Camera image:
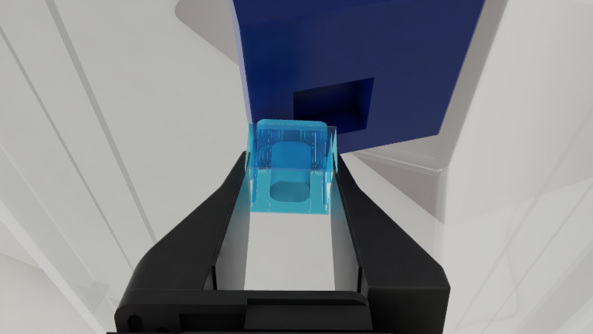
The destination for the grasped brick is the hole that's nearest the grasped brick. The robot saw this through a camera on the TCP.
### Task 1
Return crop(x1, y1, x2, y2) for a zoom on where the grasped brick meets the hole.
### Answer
crop(100, 0, 430, 330)
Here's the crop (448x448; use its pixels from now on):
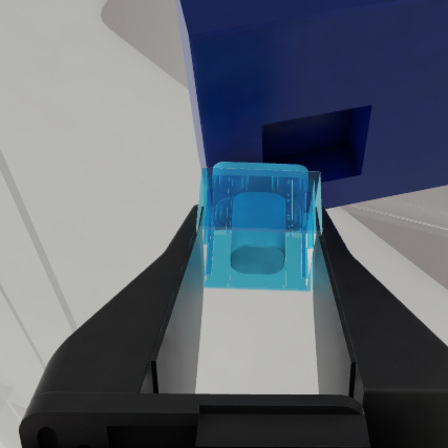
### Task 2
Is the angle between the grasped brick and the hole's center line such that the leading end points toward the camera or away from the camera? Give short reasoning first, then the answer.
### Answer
Leading end at (259, 190)
20 mm back along its center line: (258, 249)
If it were straight, that would be at (275, 247)
The difference has a component of 2.0 px toward the camera
At about 1.92 px/mm, that's 2.0 / 1.92 = 1.0 mm
Its tail end leans asin(1.0 / 20) = 3° that way, so its leading end points away from the camera
So: Away
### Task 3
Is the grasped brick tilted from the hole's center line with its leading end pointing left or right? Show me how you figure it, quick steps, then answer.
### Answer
Leading end at (259, 190)
20 mm back along its center line: (258, 249)
If it were straight, that would be at (275, 247)
The difference has a component of 16.9 px left
At about 3.64 px/mm, that's 16.9 / 3.64 = 4.6 mm
Its tail end leans asin(4.6 / 20) = 13° that way, so its leading end points right
So: Right
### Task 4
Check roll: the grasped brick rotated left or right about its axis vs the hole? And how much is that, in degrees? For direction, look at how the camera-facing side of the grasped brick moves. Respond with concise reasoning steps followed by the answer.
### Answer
Across its leading end, its midline runs from (213, 189) to (305, 192)
Matched to the hole, that would run from (213, 190) to (305, 190)
So it's rolled about 3° right
So: Right, 3°
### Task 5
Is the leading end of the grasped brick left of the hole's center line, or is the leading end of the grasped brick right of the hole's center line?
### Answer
Left
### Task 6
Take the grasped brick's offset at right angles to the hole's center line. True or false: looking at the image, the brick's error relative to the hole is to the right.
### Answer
False
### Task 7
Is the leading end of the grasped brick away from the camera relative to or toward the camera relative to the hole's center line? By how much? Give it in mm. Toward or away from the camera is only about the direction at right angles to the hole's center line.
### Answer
Toward, 10.0 mm
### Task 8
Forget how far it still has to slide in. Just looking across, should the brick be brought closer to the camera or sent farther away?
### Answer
farther away
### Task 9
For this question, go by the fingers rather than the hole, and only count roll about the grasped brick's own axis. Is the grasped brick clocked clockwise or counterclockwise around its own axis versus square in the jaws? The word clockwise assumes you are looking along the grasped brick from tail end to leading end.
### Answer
Clockwise
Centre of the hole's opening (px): (315, 151)
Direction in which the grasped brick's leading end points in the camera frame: [0.01, -0.83, 0.56]
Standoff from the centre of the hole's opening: 15.2 mm
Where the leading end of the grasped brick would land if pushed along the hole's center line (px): (248, 151)
